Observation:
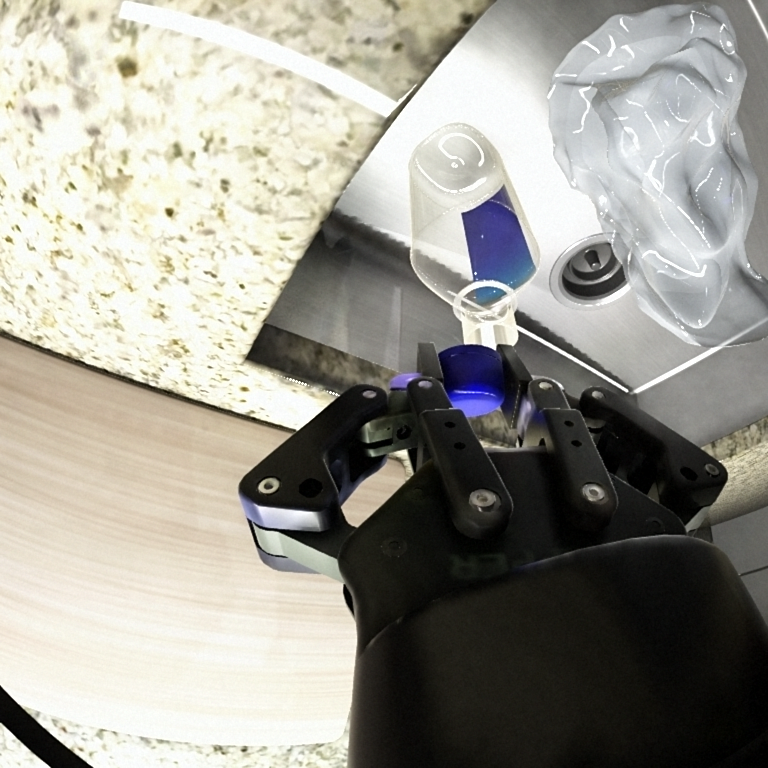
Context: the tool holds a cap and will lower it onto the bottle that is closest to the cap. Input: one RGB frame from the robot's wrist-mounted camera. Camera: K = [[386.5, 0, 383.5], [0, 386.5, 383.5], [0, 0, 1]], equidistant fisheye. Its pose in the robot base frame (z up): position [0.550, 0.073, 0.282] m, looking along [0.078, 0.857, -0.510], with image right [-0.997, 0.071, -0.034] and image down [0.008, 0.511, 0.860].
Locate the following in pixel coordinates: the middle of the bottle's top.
(491, 339)
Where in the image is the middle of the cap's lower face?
(466, 362)
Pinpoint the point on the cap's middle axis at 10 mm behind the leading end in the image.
(468, 383)
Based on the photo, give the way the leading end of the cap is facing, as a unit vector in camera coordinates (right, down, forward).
[0.02, -0.89, 0.45]
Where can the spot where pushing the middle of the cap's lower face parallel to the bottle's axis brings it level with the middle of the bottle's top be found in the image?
(463, 334)
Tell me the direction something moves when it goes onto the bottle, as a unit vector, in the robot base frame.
[0.00, 0.00, -1.00]
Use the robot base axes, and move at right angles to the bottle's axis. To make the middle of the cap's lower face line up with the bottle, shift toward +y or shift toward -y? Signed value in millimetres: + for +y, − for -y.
3.6
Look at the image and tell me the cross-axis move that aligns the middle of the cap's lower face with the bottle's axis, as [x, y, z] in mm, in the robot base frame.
[-13.2, 3.6, 0.0]
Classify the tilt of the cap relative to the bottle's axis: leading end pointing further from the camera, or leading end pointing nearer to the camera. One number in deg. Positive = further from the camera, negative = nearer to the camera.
-4
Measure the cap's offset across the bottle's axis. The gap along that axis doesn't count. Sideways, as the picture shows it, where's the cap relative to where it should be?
Too far left
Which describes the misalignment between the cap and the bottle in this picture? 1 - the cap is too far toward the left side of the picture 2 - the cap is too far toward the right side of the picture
1
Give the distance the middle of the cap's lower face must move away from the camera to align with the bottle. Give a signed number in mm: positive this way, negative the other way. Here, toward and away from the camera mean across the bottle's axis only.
6.3
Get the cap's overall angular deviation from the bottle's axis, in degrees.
4
